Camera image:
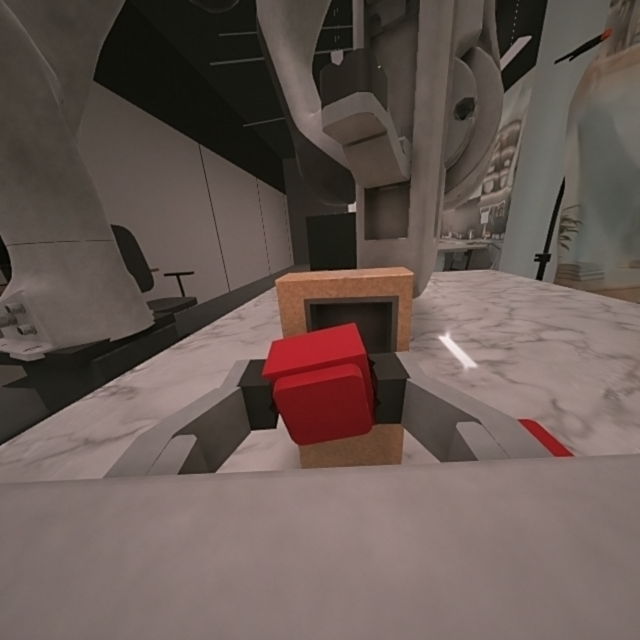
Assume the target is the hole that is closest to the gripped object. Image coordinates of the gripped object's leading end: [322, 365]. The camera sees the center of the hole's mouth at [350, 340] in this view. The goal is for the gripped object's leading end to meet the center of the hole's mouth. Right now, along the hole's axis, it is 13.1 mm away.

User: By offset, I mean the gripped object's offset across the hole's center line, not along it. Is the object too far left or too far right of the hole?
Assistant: left
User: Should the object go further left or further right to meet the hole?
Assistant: right
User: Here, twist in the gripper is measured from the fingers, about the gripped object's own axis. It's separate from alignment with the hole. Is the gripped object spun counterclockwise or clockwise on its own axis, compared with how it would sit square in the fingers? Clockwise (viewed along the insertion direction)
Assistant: counterclockwise
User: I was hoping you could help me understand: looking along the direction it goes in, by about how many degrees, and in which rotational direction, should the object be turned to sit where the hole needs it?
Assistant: 9° clockwise
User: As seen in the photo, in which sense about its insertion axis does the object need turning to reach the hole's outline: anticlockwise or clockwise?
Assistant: clockwise
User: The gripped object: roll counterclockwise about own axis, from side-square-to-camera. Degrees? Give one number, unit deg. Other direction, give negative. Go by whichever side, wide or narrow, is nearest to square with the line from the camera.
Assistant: 10
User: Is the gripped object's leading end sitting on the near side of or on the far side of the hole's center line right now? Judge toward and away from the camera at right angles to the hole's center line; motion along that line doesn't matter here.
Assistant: far side
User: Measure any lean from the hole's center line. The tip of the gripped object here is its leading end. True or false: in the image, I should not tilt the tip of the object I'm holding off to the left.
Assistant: True
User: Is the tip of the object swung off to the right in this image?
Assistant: No.
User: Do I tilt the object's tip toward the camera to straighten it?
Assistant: No.
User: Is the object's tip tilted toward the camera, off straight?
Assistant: Yes.
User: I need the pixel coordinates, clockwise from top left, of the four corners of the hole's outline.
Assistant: [309, 304], [392, 301], [390, 374], [315, 373]
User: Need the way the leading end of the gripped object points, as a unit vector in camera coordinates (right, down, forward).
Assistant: [-0.03, -0.45, 0.89]
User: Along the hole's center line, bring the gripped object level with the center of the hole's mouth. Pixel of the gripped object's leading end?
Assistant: [326, 349]
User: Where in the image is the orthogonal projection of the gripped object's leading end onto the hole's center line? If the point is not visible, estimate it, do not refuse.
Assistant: [350, 354]
